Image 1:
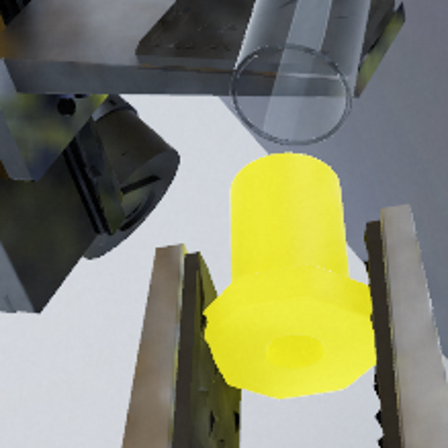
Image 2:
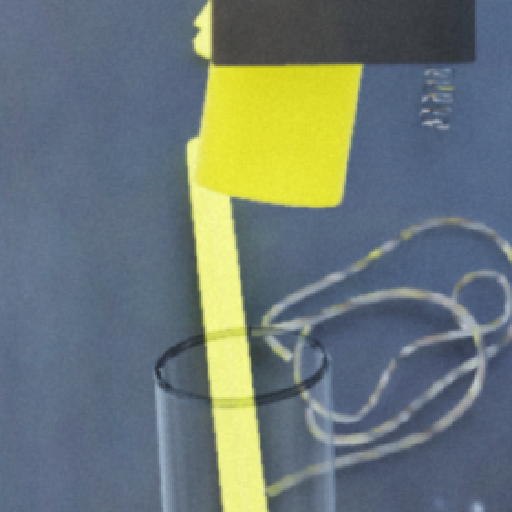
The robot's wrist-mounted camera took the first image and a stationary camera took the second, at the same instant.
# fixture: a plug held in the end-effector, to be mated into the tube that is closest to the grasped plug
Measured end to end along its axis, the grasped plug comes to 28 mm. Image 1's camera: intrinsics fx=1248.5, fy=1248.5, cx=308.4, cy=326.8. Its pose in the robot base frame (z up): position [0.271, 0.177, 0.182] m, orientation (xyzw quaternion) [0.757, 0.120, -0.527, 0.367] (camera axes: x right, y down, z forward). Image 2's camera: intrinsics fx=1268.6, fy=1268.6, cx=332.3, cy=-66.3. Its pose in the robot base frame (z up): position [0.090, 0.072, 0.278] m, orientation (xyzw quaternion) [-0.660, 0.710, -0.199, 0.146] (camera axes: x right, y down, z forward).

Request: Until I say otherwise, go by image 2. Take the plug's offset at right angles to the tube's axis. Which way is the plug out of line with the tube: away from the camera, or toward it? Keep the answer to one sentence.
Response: It is out of line away from the camera.

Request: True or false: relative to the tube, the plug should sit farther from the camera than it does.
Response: False

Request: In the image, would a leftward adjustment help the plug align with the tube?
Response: Yes

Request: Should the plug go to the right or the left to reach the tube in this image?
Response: The left

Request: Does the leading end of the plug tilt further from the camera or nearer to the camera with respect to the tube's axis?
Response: Nearer

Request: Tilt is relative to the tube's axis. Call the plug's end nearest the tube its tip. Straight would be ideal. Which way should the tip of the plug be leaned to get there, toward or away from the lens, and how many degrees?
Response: Away from the lens, 9°

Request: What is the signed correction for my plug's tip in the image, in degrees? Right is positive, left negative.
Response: 12°
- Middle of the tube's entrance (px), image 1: [290, 97]
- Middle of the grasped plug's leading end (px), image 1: [285, 188]
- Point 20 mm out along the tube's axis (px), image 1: [270, 179]
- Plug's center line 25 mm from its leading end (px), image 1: [293, 330]
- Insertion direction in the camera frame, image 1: [0.13, -0.71, 0.69]
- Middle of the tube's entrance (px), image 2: [242, 361]
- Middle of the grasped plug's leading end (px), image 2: [267, 193]
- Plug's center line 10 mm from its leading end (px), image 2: [281, 100]
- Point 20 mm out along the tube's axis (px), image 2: [233, 178]
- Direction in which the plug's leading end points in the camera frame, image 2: [-0.15, 0.99, -0.09]
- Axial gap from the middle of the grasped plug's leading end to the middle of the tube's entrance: 18 mm
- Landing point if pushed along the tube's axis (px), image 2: [274, 354]
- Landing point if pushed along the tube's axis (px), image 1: [302, 116]
